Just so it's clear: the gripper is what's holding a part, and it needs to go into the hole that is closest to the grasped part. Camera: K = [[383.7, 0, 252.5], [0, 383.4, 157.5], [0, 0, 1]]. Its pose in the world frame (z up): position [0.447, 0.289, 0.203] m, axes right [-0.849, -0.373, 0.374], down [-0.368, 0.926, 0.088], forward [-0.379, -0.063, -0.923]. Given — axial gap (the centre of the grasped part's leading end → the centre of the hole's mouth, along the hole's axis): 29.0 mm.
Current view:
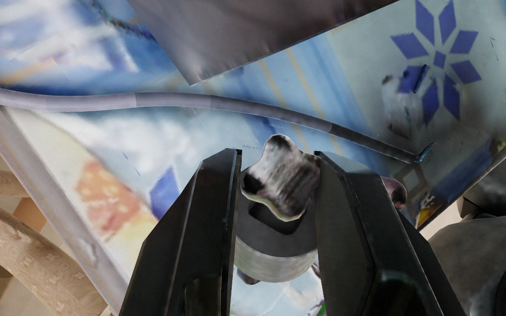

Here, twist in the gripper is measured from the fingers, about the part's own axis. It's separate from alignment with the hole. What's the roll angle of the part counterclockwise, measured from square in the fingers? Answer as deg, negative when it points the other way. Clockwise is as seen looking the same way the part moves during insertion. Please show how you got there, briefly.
Across its leading end, its midline runs from (253, 163) to (307, 199)
Square in the fingers, that would run from (248, 179) to (312, 183)
So it's rolled about 31° clockwise
=> -31
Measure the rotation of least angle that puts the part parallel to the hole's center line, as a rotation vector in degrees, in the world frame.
[22, 6, -9]
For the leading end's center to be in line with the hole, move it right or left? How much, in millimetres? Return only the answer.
right, 1.8 mm
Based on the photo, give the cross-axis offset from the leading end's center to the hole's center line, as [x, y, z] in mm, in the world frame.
[-3.2, -8.5, -4.3]
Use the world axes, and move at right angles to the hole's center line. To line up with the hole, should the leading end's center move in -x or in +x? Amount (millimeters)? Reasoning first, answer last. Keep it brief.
Move right ≈ 1.8 mm, along [-0.88, -0.11, 0.47]
Move away from the camera ≈ 9.9 mm, along [-0.17, -0.84, -0.51]
x: 1.8 × -0.88 + 9.9 × -0.17 = -3.3 mm
=> -x, 3.3 mm
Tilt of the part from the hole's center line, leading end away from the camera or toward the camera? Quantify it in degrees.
away, 25 deg
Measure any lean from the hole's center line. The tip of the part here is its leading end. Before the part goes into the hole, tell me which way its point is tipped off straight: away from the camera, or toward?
Away
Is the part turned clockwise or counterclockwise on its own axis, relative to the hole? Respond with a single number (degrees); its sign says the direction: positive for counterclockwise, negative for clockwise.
-1
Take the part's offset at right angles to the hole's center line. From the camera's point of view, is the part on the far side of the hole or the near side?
The near side
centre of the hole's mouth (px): (279, 204)
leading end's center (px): (280, 181)
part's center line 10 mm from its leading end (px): (284, 176)
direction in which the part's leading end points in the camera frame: [-0.03, 0.20, 0.98]
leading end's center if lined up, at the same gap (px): (293, 156)
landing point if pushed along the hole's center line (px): (268, 227)
